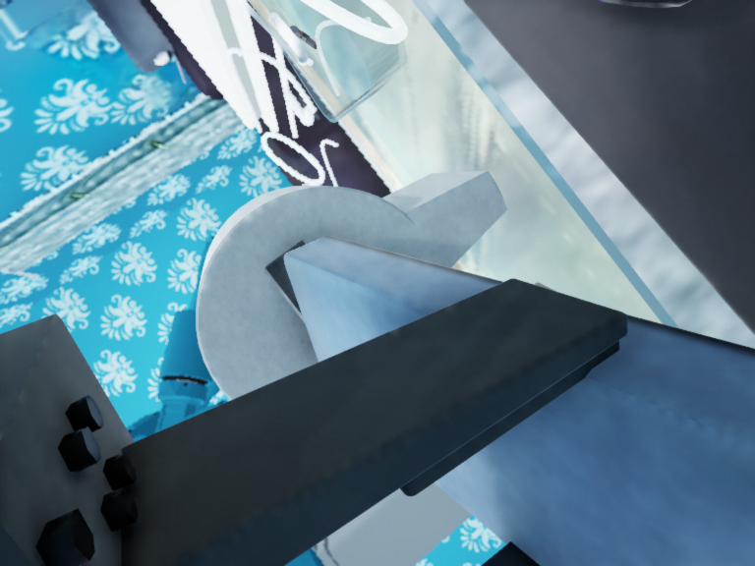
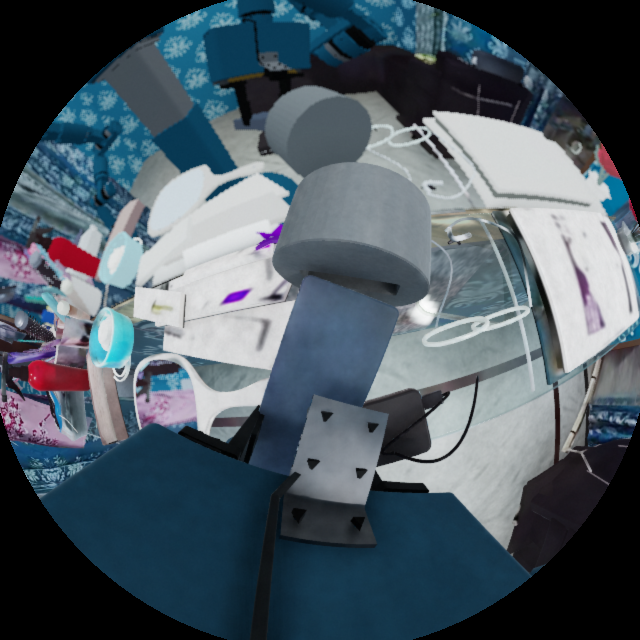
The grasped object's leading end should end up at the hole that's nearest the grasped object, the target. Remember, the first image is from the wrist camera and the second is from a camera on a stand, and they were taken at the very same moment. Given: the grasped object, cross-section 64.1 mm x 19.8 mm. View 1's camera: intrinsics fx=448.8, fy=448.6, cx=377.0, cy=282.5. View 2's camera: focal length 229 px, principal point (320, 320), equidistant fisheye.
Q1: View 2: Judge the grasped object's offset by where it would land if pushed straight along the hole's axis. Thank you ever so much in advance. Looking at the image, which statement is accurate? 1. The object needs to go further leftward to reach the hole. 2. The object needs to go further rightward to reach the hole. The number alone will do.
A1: 1
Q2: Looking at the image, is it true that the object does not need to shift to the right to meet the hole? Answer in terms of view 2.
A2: Yes
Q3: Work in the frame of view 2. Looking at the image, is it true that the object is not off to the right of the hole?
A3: No
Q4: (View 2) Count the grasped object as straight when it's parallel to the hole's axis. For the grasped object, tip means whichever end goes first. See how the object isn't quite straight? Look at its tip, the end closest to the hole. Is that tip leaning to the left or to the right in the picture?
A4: Right
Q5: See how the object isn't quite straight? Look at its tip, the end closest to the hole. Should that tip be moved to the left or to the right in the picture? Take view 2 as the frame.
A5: Left
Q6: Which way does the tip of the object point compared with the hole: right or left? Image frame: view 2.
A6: Right
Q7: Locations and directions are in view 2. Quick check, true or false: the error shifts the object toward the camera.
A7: True
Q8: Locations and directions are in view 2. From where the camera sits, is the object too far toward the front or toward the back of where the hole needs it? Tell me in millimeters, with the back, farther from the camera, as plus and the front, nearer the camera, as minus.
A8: -2.4 mm
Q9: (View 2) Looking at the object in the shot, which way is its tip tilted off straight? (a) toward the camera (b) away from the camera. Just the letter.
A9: a
